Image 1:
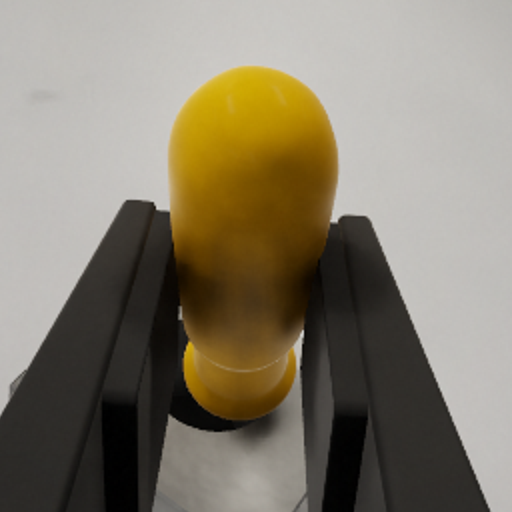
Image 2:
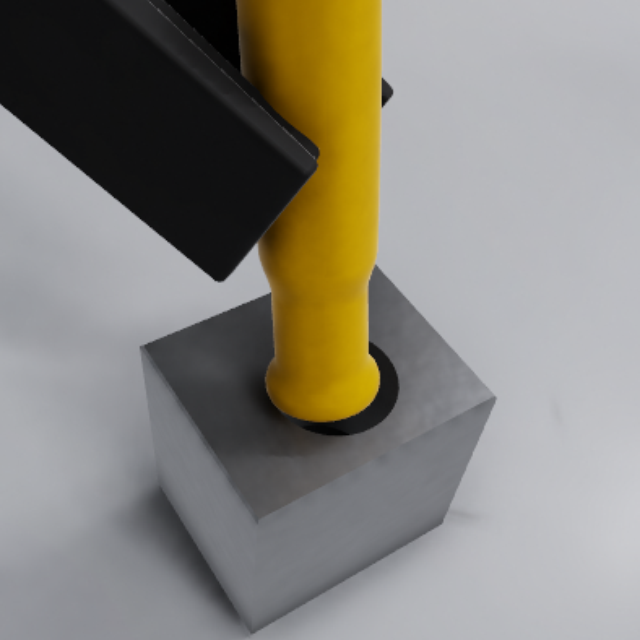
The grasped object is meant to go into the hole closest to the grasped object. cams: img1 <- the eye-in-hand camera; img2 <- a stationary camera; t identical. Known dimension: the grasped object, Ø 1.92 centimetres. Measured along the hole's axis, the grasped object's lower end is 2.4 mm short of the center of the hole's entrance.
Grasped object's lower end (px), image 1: (239, 369)
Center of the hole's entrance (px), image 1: (212, 371)
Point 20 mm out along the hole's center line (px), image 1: (237, 308)
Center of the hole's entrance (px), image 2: (333, 380)
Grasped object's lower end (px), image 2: (322, 389)
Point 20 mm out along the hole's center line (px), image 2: (345, 303)
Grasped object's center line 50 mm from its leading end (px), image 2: (312, 94)
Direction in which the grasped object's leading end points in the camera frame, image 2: [0.04, 0.76, 0.65]
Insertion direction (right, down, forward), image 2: [-0.08, 0.57, 0.82]
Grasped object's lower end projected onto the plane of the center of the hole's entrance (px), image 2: (321, 397)
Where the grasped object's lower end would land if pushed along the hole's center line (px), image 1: (237, 375)
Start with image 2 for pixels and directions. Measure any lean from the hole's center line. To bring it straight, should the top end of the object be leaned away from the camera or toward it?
Lean it 13.7 degrees toward the camera.
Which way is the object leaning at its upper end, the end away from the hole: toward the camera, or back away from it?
Back away from it
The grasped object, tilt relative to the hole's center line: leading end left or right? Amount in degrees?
Right, 8.4 degrees
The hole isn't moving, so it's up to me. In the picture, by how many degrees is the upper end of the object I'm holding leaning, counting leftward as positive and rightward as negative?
8.4°
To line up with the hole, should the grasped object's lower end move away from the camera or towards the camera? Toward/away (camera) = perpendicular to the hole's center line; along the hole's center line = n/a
Away
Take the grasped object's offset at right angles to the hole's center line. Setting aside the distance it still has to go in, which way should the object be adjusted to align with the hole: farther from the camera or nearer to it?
Farther
